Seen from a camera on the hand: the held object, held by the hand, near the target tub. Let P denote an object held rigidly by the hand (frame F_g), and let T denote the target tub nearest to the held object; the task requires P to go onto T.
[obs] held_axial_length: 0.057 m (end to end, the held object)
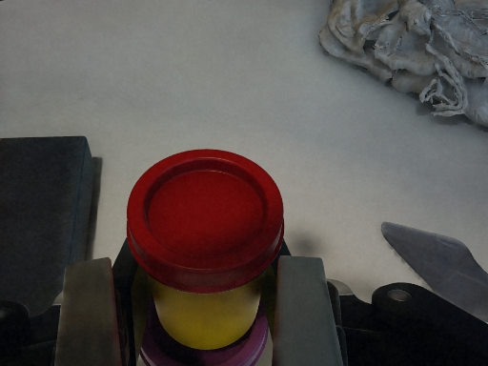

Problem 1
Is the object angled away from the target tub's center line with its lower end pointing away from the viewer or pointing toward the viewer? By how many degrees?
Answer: 1.1 degrees away

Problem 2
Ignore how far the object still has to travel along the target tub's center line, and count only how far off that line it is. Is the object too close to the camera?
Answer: No.

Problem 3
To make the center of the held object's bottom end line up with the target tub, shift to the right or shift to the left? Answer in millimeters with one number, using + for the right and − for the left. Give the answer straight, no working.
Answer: -2.2

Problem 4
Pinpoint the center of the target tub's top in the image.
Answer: (201, 311)

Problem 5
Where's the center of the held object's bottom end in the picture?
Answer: (207, 301)

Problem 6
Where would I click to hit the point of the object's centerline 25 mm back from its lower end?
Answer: (207, 265)

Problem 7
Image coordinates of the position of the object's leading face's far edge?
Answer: (206, 258)

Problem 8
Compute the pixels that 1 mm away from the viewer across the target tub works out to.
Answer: 2.6

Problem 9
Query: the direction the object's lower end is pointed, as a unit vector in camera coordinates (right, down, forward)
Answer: [-0.05, 0.65, 0.76]

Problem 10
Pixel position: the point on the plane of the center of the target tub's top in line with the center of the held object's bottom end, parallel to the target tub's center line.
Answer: (207, 303)
